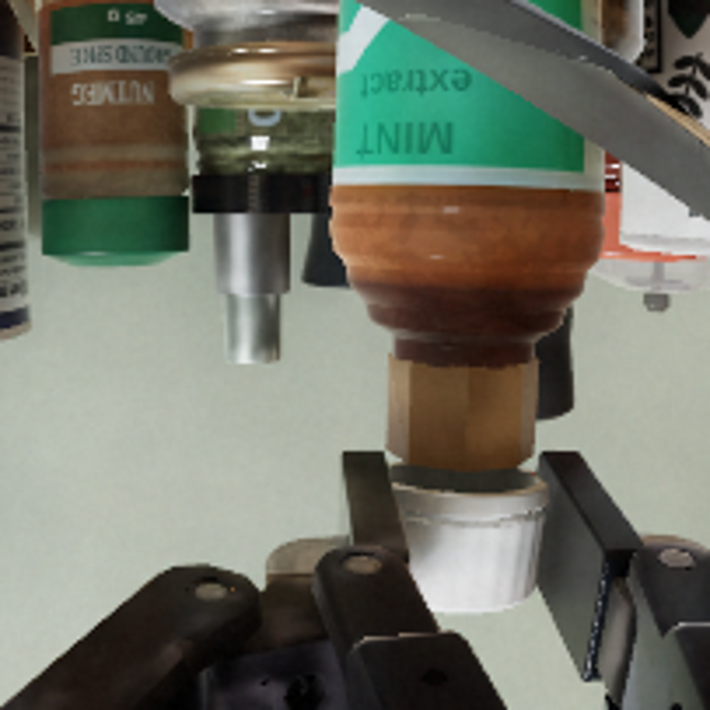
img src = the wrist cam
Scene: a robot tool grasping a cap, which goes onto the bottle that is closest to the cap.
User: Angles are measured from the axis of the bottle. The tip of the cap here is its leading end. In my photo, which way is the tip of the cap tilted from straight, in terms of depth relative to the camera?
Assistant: Away from the camera
